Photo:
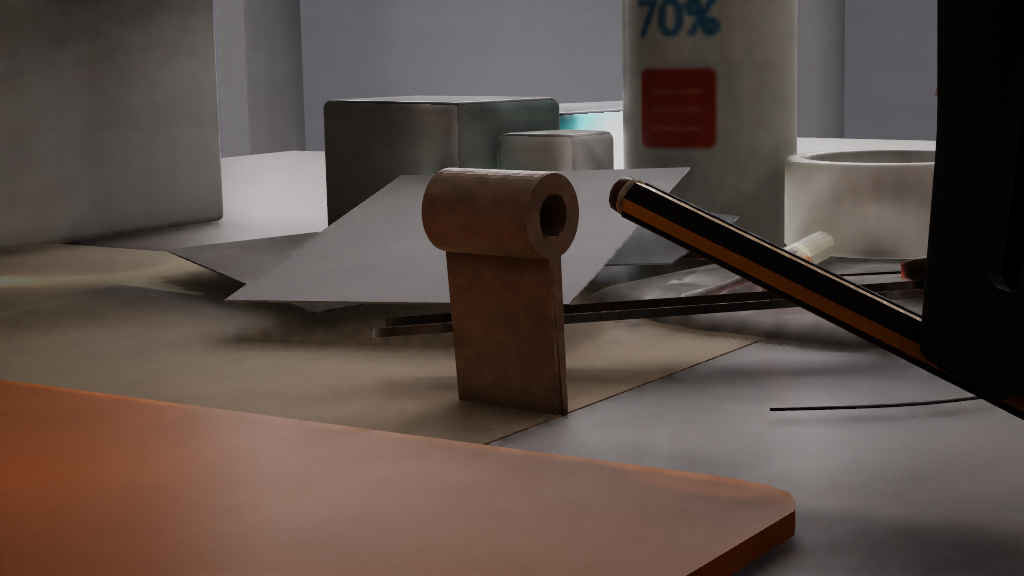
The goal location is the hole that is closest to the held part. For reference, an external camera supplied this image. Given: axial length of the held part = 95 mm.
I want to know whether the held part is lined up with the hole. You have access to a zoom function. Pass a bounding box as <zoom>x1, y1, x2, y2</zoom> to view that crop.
<zoom>470, 0, 820, 350</zoom>
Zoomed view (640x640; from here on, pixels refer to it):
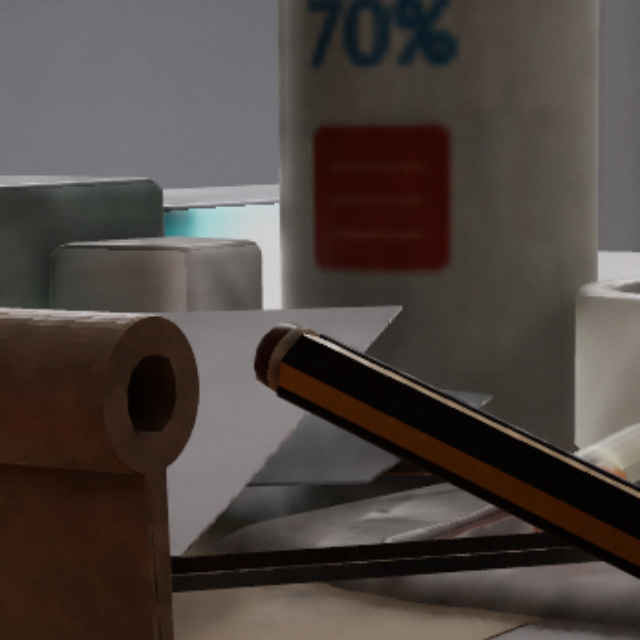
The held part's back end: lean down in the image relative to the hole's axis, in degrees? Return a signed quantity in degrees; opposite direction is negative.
19
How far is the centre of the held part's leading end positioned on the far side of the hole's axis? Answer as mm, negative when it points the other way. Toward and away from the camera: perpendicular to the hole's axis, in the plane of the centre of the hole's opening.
0.6
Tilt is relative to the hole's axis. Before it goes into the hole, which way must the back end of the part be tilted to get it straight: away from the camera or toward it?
The back end must be tilted 2° away from the camera.
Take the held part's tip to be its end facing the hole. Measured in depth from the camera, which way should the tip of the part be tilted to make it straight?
Toward the camera
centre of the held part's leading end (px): (269, 349)
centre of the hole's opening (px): (152, 395)
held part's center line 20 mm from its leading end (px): (432, 430)
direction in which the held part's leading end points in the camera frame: [-0.70, -0.40, 0.60]
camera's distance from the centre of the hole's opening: 29.1 cm
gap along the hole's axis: 13.2 mm
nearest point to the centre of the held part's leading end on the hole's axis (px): (262, 401)
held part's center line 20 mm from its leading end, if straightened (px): (450, 358)
